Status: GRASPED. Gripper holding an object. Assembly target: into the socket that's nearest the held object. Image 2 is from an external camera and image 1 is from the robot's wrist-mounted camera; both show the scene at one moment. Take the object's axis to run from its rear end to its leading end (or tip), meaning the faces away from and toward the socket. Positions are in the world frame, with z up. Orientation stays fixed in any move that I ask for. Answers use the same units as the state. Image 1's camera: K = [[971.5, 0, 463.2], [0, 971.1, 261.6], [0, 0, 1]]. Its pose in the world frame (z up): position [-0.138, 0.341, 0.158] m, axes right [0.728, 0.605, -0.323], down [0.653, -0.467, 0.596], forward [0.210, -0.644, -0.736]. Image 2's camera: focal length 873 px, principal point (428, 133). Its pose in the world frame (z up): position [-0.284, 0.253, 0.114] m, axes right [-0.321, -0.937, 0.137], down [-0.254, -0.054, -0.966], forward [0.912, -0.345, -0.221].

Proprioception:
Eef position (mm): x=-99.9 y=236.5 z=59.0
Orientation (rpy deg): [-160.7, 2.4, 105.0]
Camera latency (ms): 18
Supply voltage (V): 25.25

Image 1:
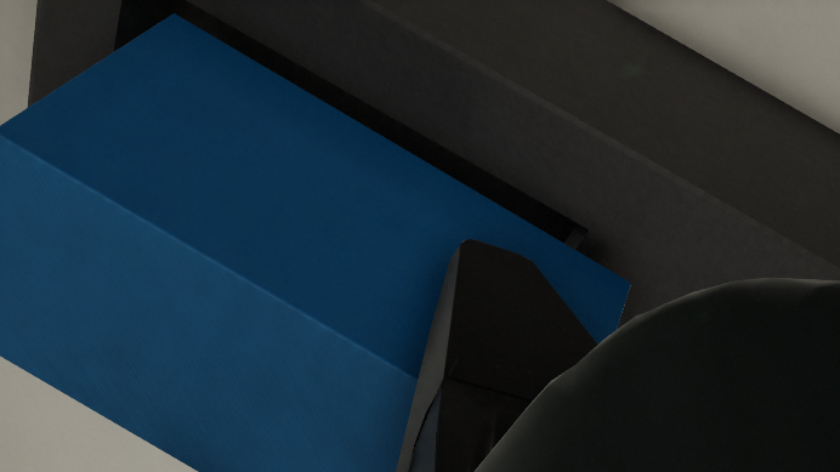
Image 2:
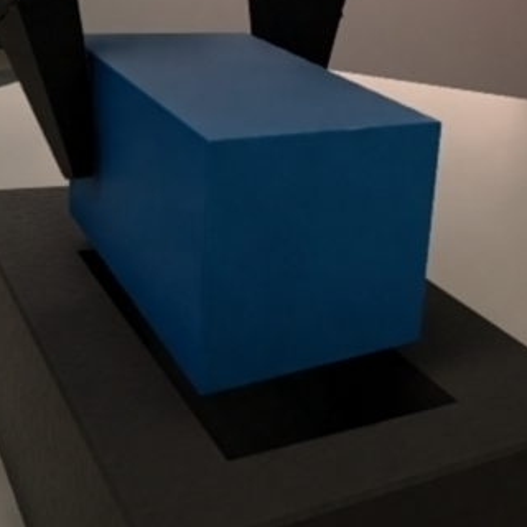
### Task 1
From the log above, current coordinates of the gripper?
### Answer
x=-99.9 y=236.5 z=59.0

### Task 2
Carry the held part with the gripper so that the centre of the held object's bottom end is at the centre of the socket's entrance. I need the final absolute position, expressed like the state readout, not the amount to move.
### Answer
x=-109.1 y=233.0 z=53.0

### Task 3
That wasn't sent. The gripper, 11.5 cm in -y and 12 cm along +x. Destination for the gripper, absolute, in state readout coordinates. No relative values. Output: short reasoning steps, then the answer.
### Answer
Now at x=-99.9 y=236.5 z=59.0
Move by x=120.0 y=-115.0 z=0.0
x: -99.9 + 120.0 = 20.1
y: 236.5 - 115.0 = 121.5
z: 59.0 + 0.0 = 59.0
Answer: x=20.1 y=121.5 z=59.0
